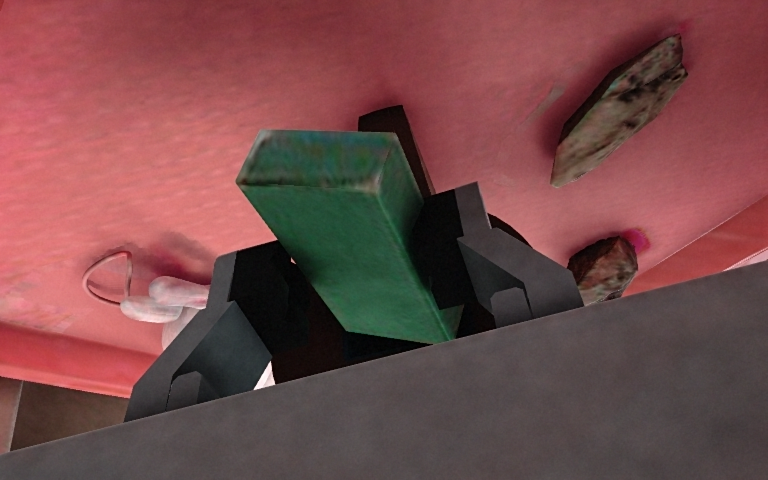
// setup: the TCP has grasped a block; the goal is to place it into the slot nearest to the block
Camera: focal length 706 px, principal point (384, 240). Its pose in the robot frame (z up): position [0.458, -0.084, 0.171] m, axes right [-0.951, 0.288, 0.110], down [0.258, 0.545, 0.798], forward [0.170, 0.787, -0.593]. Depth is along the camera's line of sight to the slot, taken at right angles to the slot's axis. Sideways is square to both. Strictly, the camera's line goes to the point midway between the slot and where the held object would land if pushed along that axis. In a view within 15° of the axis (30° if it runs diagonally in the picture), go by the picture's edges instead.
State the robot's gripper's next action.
Turn the block 22° counterclockwise, as seen from its tail end. Then push it straight in.

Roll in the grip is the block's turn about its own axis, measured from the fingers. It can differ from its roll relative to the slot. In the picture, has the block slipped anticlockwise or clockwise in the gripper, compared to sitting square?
clockwise

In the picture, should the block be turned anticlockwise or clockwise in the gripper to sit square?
anticlockwise

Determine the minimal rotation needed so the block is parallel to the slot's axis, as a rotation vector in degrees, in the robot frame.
[0, 0, 0]

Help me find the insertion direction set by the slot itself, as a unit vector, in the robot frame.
[0.00, 1.00, 0.00]

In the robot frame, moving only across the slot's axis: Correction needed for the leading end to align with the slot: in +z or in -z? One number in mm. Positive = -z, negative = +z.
0.0

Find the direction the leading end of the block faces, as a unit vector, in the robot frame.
[0.00, 1.00, 0.00]

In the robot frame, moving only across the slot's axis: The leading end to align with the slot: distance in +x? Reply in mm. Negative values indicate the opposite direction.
0.3
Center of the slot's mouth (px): (404, 318)
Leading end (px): (404, 316)
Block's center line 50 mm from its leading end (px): (336, 196)
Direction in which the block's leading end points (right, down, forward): [0.29, 0.55, 0.79]
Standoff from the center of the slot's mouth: 1.1 mm
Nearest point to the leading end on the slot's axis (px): (403, 316)
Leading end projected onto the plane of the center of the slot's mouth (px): (406, 318)
